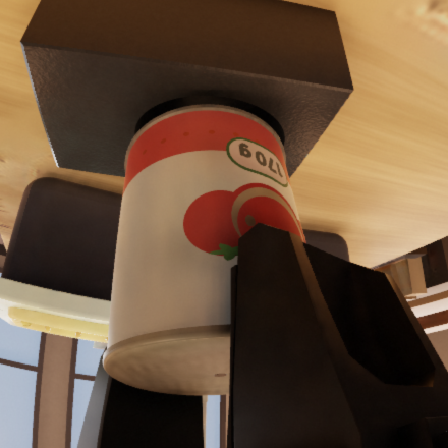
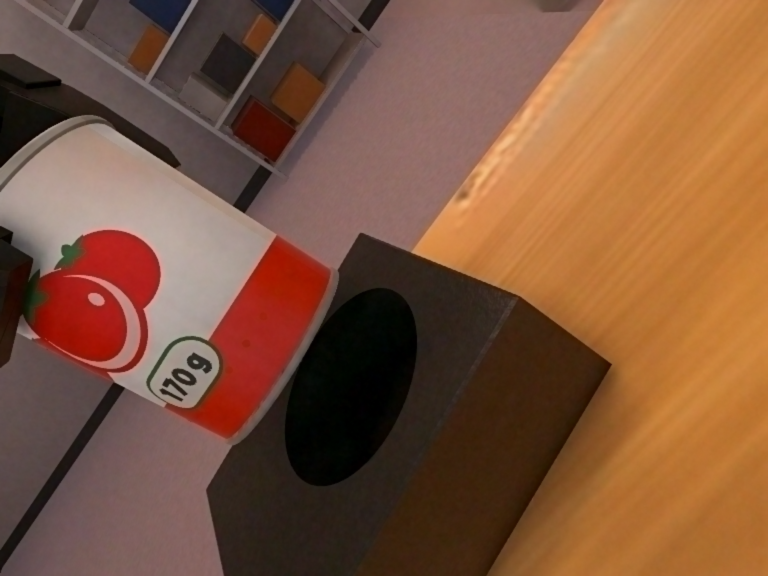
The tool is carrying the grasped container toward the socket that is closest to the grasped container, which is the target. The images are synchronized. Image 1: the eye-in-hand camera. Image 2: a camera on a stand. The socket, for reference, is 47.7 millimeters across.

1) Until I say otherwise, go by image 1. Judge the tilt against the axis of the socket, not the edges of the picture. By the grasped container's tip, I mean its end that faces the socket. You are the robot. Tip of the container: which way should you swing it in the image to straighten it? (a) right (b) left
a

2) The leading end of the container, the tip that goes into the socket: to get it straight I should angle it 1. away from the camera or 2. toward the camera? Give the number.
2

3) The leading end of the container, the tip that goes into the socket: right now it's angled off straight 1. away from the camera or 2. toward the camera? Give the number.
1

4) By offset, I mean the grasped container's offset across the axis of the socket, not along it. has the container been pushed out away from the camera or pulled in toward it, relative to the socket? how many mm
pulled in toward the camera, 7.2 mm

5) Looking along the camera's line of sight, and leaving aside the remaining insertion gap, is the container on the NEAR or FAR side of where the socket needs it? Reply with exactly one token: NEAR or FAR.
NEAR

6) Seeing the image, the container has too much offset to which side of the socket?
The left
